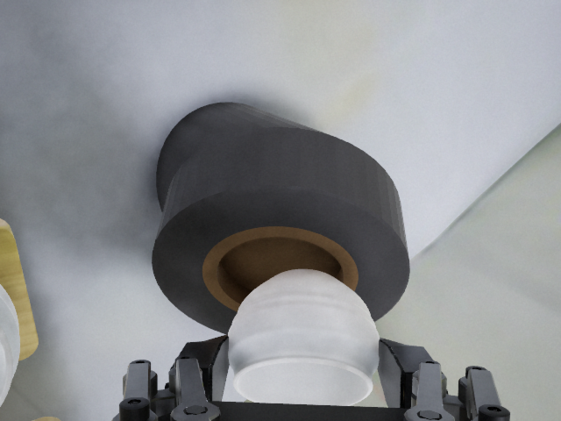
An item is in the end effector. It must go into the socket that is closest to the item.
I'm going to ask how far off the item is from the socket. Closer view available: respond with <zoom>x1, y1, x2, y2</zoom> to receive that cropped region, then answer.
<zoom>160, 141, 440, 421</zoom>
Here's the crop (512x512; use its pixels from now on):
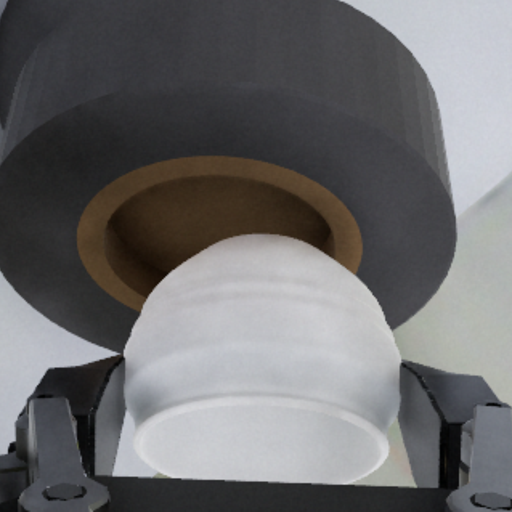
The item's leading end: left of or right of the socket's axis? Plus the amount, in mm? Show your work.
Leading end at [263, 267], socket at [218, 251]
Gap along the axis ≈ 4.6 mm
Pushed straight in, it lands at [263, 251]
Its miss has a component of 44.5 px right
Scale that way ≈ 4.16 px/mm
Offset = 44.5 / 4.16 = 10.7 mm
Answer: 10.7 mm right
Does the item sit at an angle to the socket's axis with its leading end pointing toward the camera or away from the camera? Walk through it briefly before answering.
Leading end at [263, 267]
30 mm back along its center line: [261, 386]
If it were straight, that would be at [261, 379]
The difference has a component of 7.0 px away from the camera
At about 2.35 px/mm, that's 7.0 / 2.35 = 3.0 mm
Its back end leans asin(3.0 / 30) = 6° that way, so its leading end points toward the camera
Answer: Toward
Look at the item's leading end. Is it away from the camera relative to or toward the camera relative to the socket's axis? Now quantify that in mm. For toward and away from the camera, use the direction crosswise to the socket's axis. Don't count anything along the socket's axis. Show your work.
Leading end at [263, 267], socket at [218, 251]
Gap along the axis ≈ 4.6 mm
Pushed straight in, it lands at [263, 251]
Its miss has a component of 1.6 px toward the camera
Scale that way ≈ 2.51 px/mm
Offset = 1.6 / 2.51 = 0.6 mm
Answer: 0.6 mm toward
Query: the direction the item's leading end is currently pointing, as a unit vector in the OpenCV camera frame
[0.04, -0.79, 0.62]
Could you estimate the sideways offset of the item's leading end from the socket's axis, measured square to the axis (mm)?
10.7
